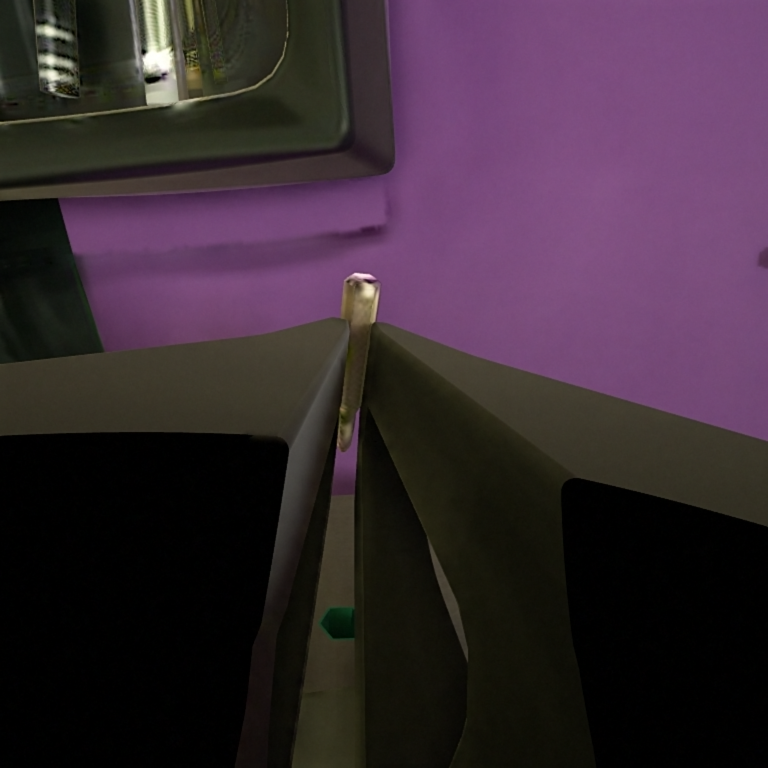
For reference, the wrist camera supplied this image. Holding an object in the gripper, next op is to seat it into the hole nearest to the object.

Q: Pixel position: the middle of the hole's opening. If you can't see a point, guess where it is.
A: (343, 622)
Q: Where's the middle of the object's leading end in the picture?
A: (342, 449)
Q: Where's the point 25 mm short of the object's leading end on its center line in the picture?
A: (359, 308)
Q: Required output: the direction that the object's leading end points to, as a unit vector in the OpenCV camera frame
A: [-0.13, 0.84, 0.53]
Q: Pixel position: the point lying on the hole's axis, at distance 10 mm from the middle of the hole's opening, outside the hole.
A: (347, 575)
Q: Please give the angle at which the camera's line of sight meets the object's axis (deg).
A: 51 degrees
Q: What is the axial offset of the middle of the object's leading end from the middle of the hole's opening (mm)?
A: 31.9 mm
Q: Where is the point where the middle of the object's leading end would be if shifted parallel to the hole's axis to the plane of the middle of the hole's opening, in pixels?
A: (329, 609)
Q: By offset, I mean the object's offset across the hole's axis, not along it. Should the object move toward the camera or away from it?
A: toward
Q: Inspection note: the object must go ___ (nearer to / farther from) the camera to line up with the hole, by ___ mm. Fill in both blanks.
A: Nearer to, 2.9 mm
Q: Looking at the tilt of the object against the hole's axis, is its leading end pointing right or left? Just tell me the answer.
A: left
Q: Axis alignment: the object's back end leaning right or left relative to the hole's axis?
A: right
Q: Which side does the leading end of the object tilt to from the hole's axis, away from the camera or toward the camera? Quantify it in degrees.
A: away, 13 degrees
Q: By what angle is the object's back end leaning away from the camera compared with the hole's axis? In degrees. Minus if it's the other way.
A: -13
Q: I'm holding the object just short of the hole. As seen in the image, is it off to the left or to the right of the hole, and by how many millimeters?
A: To the left, 2.7 mm
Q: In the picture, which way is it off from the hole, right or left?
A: left
